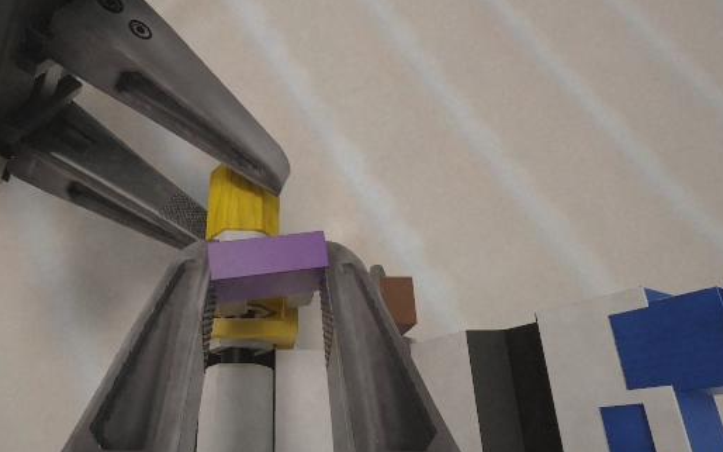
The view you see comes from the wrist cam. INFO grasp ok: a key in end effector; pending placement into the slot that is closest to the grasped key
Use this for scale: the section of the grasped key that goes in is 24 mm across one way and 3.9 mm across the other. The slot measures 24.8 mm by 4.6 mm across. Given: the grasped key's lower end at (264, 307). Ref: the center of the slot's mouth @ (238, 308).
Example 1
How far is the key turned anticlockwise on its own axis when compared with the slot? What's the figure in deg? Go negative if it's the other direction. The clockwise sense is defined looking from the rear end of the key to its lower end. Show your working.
Across its lower end, its midline runs from (222, 312) to (305, 301)
Matched to the slot, that would run from (222, 306) to (306, 307)
So it's rolled about 8° anticlockwise
Answer: 8
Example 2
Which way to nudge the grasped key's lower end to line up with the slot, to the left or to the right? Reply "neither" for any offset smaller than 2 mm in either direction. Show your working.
Lower end at (264, 307), slot at (238, 308)
Gap along the axis ≈ 0.8 mm
Pushed straight in, it lands at (264, 307)
Its miss has a component of 25.7 px to the right
Scale that way ≈ 3.72 px/mm
Offset = 25.7 / 3.72 = 6.9 mm
Answer: Left
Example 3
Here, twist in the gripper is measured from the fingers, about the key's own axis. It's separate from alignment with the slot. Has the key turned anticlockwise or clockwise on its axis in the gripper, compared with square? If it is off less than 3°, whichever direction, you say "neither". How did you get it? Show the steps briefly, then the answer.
Across its lower end, its midline runs from (222, 312) to (305, 301)
Square in the fingers, that would run from (222, 306) to (306, 307)
So it's rolled about 9° anticlockwise
Answer: Anticlockwise
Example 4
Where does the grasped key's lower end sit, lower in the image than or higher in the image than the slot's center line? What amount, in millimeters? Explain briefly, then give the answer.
Lower end at (264, 307), slot at (238, 308)
Gap along the axis ≈ 0.8 mm
Pushed straight in, it lands at (264, 307)
Its miss has a component of 0.9 px toward the top of the picture
Scale that way ≈ 3.68 px/mm
Offset = 0.9 / 3.68 = 0.2 mm
Answer: Higher, 0.2 mm
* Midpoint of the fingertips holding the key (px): (268, 260)
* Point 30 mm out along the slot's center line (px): (235, 273)
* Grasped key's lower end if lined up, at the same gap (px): (238, 307)
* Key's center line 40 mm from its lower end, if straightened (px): (267, 257)
